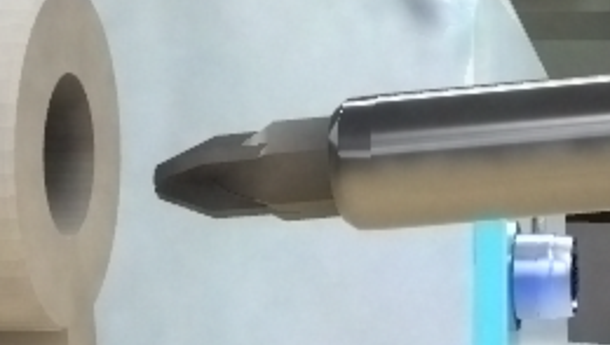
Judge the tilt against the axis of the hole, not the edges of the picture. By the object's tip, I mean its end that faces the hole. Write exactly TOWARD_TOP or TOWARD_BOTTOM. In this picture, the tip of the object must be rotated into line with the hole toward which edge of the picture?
TOWARD_TOP

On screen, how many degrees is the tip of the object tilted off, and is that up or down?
5°, down

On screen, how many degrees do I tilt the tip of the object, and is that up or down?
5°, up

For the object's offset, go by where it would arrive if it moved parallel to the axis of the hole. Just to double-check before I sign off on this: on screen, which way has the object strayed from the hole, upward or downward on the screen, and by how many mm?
Downward, 2.0 mm

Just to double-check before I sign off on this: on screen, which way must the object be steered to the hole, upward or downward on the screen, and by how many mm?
Upward, 2.0 mm

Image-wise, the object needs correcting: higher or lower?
Higher
